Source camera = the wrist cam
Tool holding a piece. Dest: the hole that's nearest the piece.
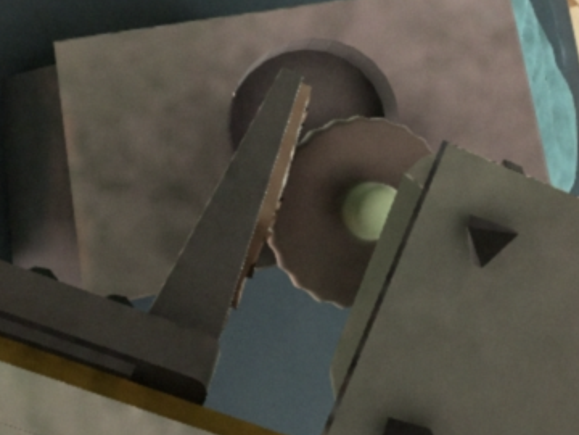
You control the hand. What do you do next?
Shift the piece 6.9 mm left and 18.4 mm up in the image. Then push it straight in.
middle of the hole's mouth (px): (315, 122)
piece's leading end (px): (356, 210)
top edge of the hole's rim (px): (318, 37)
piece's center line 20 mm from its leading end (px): (376, 210)
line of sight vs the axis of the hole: 8.8°
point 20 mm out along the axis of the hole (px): (328, 112)
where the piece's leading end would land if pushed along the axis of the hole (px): (345, 210)
